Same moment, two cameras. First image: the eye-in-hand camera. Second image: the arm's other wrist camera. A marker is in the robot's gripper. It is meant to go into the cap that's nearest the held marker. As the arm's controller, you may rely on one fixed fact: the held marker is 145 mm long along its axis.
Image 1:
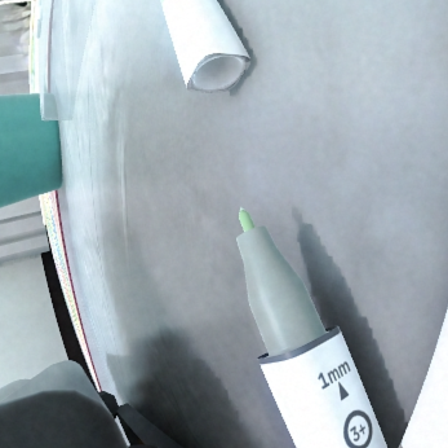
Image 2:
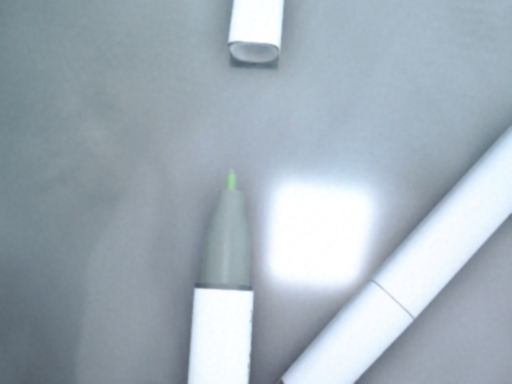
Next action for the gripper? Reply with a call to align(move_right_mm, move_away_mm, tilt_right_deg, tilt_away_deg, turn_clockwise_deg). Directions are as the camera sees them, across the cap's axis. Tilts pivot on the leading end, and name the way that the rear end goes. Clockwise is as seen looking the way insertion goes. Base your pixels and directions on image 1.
align(6.4, 2.3, -2, 2, 0)
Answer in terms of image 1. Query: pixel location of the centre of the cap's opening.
x=218, y=74
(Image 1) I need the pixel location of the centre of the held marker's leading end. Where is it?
x=240, y=206
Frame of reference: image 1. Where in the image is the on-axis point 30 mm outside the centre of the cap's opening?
x=262, y=178
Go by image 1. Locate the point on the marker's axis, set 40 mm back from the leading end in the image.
x=317, y=389
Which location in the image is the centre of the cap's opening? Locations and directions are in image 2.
x=253, y=53
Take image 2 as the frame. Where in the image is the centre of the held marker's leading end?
x=232, y=168
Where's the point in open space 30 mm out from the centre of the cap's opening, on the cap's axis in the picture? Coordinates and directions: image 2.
x=243, y=157
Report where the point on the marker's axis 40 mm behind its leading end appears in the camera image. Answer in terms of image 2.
x=222, y=327
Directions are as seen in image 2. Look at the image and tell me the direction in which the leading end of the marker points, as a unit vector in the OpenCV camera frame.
[0.05, -0.98, 0.17]
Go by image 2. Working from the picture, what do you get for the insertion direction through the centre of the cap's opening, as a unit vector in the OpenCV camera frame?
[0.10, -0.98, 0.17]
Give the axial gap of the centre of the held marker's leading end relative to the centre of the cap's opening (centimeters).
3.47 cm
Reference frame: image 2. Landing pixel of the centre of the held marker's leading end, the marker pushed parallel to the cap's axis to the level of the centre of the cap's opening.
x=245, y=42
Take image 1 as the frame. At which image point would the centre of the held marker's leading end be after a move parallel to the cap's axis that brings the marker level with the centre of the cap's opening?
x=192, y=78
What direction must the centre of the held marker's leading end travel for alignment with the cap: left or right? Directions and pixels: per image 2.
right
